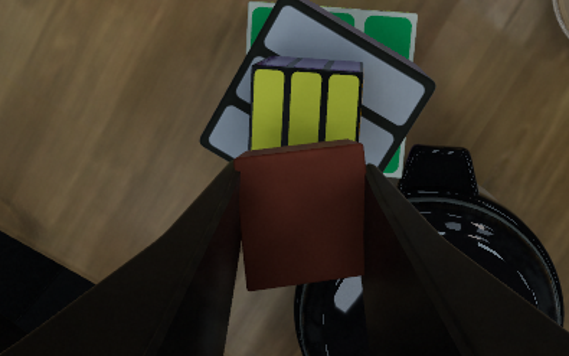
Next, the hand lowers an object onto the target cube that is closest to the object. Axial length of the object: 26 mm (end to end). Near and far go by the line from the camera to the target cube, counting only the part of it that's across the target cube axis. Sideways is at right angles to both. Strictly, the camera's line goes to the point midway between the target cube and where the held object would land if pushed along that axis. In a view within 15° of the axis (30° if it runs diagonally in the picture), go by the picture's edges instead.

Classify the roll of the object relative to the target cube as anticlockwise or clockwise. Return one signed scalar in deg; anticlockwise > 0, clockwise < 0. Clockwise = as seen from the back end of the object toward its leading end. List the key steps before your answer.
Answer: Across its leading end, its midline runs from [249, 204] to [355, 190]
Matched to the target cube, that would run from [249, 194] to [355, 200]
So it's rolled about 10° anticlockwise
=> 10

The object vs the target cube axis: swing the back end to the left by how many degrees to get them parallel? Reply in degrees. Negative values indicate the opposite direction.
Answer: 3

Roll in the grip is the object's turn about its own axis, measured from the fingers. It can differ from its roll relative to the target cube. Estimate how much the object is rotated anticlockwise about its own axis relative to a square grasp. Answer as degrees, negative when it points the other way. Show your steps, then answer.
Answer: Across its leading end, its midline runs from [249, 204] to [355, 190]
Square in the fingers, that would run from [249, 196] to [355, 198]
So it's rolled about 8° anticlockwise
=> 8

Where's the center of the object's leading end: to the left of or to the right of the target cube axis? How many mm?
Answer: Right, 6.4 mm

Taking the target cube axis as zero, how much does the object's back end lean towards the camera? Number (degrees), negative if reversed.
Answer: 14

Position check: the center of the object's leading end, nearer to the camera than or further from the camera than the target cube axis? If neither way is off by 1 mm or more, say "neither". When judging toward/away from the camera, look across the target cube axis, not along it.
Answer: Further

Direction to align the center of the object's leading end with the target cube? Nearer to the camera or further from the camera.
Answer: Nearer
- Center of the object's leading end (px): [302, 197]
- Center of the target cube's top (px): [304, 124]
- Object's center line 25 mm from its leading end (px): [306, 216]
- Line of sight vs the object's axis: 8°

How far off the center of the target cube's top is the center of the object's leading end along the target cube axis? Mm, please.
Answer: Hard to tell from nearly end-on: roughly 0 to 12 mm. A side view would settle it.
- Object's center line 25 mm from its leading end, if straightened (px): [288, 242]
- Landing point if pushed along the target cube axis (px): [307, 183]
